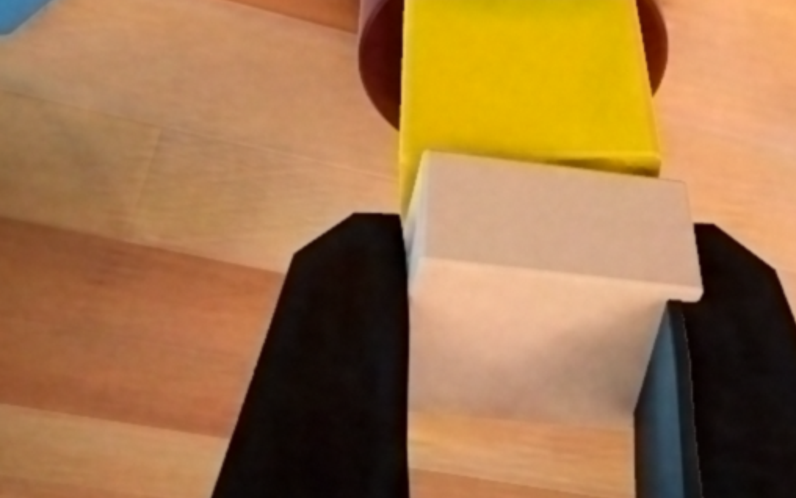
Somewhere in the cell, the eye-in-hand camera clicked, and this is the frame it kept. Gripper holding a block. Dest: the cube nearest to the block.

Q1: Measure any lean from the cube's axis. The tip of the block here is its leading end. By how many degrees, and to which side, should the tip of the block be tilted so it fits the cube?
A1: 1.5° to the left
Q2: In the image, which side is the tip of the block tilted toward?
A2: Right
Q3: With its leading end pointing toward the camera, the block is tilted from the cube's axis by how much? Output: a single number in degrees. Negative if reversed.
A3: 0.8
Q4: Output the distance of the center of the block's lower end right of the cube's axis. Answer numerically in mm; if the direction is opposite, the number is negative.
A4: 0.3
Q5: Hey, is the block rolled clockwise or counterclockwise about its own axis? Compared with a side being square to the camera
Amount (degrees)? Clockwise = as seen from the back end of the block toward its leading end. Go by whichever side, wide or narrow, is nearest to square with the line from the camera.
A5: 13.7 degrees clockwise
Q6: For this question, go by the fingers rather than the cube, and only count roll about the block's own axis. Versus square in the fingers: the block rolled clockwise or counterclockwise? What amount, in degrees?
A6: 7.7 degrees clockwise
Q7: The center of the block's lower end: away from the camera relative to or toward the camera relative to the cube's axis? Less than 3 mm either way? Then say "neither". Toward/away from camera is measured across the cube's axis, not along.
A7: neither
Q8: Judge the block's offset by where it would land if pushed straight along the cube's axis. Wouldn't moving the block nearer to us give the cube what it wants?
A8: No
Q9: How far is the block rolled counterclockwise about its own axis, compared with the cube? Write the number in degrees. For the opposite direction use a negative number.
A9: -9.6
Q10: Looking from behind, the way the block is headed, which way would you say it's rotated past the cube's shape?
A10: Clockwise.
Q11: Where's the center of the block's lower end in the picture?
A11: x=528, y=243
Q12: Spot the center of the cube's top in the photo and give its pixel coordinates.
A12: x=525, y=240
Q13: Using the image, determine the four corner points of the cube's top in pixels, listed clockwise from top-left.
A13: x=397, y=158, x=666, y=157, x=636, y=311, x=402, y=313
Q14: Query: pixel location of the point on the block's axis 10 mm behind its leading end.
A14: x=531, y=320
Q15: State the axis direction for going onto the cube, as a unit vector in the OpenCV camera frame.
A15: [-0.05, -0.69, 0.72]
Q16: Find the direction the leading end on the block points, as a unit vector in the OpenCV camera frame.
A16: [-0.02, -0.70, 0.71]
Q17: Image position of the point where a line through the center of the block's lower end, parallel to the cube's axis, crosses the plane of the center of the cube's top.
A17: x=528, y=230
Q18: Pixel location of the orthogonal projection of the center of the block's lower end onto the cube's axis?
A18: x=526, y=253
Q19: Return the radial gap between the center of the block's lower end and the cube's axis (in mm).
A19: 1.9
